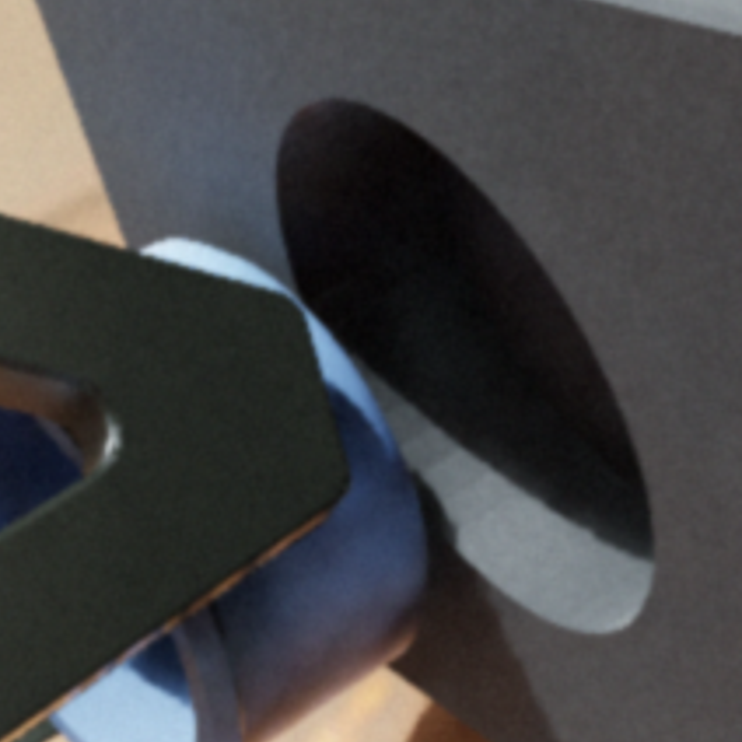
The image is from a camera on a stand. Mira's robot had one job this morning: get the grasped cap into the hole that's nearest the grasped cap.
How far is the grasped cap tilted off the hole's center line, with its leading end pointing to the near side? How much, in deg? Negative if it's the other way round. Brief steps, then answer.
Leading end at (287, 439)
10 mm back along its center line: (172, 508)
If it were straight, that would be at (166, 510)
The difference has a component of 4.9 px to the near side
At about 4.05 px/mm, that's 4.9 / 4.05 = 1.2 mm
Its rear end leans asin(1.2 / 10) = 7° that way, so its leading end points to the far side
Answer: -7
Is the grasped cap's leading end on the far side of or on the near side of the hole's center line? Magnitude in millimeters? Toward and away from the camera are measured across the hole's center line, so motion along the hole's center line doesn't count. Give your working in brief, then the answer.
Leading end at (287, 439), hole at (450, 368)
Gap along the axis ≈ 2.4 mm
Pushed straight in, it lands at (315, 423)
Its miss has a component of 142.7 px to the far side
Scale that way ≈ 5.7 px/mm
Offset = 142.7 / 5.7 = 25.0 mm
Answer: 25.0 mm to the far side
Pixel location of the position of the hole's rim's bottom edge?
(609, 631)
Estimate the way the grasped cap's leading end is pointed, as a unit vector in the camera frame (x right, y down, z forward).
[0.80, -0.42, 0.42]
